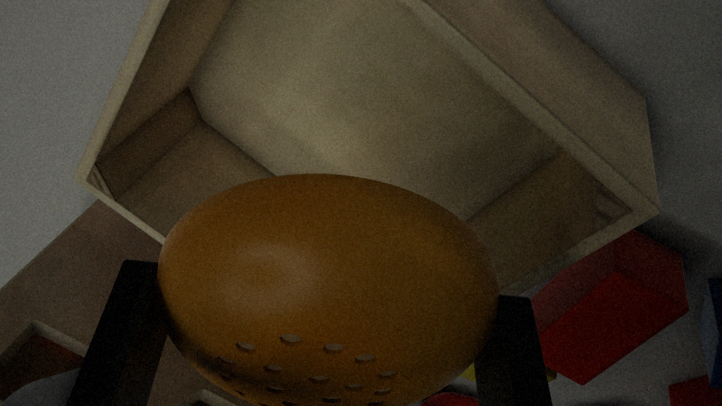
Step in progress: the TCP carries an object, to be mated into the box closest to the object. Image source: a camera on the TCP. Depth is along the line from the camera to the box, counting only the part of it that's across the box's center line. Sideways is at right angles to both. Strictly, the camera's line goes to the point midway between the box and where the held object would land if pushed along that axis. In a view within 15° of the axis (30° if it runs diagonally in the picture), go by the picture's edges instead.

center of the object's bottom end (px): [328, 293]
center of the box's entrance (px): [312, 192]
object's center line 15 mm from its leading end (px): [323, 354]
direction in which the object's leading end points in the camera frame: [0.04, -0.71, 0.70]
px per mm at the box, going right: 3.4
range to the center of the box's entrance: 17.2 cm
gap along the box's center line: 44.3 mm
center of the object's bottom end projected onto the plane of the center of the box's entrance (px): [383, 179]
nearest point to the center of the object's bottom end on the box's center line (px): [246, 300]
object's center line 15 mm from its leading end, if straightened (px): [303, 346]

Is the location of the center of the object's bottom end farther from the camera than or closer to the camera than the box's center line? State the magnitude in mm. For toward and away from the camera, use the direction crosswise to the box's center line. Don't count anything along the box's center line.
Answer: 17.3 mm closer

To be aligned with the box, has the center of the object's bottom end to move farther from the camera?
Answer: yes

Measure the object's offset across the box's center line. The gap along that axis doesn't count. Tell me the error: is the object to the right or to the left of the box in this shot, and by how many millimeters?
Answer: To the right, 15.8 millimeters

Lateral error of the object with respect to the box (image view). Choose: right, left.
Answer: Right

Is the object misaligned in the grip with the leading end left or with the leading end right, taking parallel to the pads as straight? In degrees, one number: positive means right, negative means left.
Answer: 0

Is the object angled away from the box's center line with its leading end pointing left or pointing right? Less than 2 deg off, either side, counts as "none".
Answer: left

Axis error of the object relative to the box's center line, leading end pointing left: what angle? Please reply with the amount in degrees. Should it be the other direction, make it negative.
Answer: 17
